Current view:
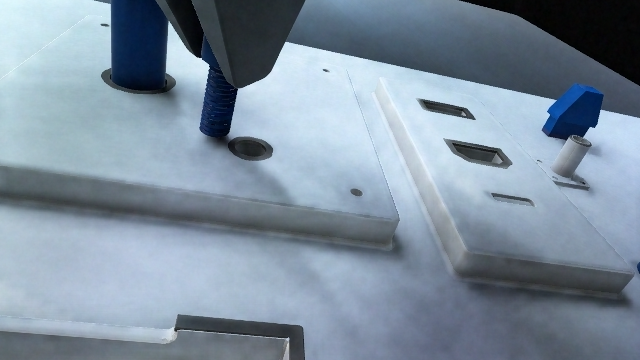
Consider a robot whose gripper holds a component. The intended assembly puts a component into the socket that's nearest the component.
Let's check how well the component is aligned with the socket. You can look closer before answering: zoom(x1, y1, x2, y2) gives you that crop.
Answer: zoom(120, 40, 300, 220)
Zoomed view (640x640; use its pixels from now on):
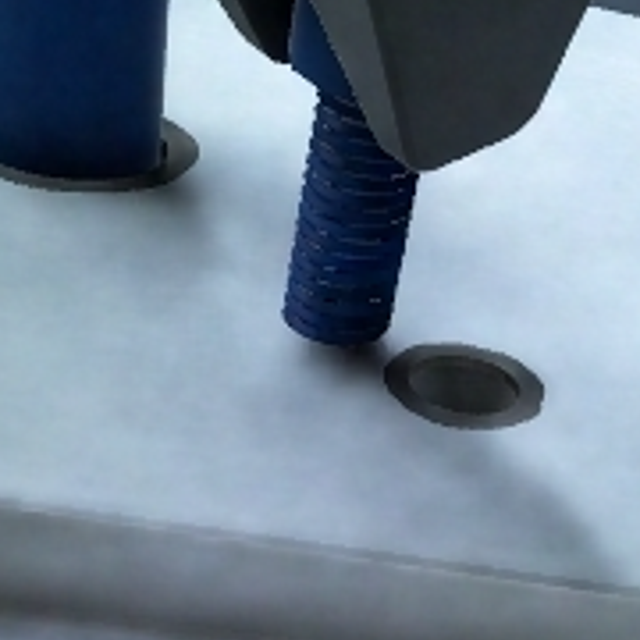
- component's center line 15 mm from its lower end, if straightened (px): (358,138)
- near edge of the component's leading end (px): (330,346)
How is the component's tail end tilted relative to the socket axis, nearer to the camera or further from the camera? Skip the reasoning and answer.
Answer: nearer
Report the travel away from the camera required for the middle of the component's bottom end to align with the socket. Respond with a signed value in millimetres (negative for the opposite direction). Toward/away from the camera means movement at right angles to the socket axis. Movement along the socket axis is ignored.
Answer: -3
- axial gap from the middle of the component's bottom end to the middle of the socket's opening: 2 mm
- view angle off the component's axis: 58.1°
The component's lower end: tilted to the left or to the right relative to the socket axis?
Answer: left
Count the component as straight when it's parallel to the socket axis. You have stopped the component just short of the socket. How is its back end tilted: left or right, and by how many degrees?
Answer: Right, 2.8°
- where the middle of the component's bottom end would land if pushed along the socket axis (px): (333,342)
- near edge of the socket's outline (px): (462,413)
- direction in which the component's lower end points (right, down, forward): [-0.29, 0.77, 0.57]
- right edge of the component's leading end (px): (390,329)
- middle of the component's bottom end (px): (336,318)
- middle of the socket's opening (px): (465,384)
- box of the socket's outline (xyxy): [408, 355, 520, 414]
